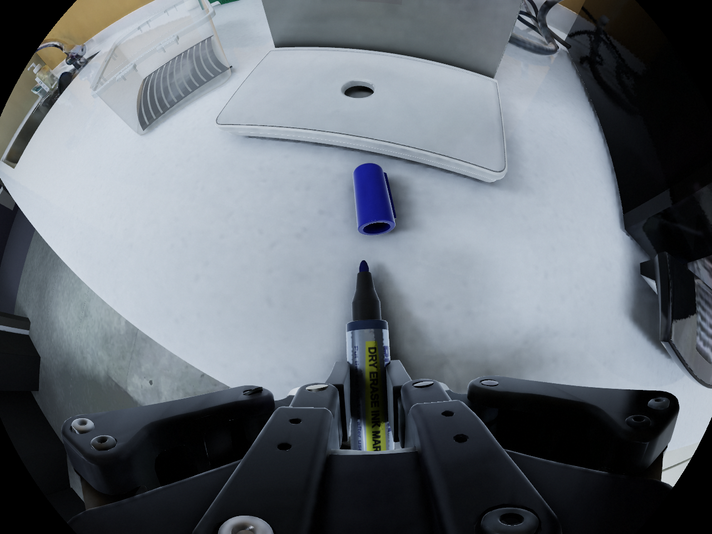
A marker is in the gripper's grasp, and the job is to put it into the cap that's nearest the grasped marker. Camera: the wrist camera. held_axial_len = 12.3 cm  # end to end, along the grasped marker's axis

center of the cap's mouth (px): (376, 228)

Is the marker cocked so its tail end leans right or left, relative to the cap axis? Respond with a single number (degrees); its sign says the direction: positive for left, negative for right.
+3.4

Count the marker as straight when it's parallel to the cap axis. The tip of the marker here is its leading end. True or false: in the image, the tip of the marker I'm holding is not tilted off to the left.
True

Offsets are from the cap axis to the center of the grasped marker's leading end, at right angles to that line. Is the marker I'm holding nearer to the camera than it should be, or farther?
It's farther than it should be.

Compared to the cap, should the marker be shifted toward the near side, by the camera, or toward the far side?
Toward the near side, 2.3 mm.
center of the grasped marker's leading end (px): (363, 260)
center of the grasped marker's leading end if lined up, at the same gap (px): (380, 256)
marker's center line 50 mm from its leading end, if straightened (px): (376, 366)
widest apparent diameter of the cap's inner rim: 28 px
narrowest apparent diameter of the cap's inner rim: 11 px
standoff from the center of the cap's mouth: 14.6 mm

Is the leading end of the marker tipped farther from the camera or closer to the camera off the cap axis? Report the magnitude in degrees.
farther, 7.3°

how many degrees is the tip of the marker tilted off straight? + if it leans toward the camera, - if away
-7.3°
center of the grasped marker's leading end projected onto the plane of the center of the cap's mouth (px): (359, 232)
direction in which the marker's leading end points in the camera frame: [-0.04, -0.93, 0.37]
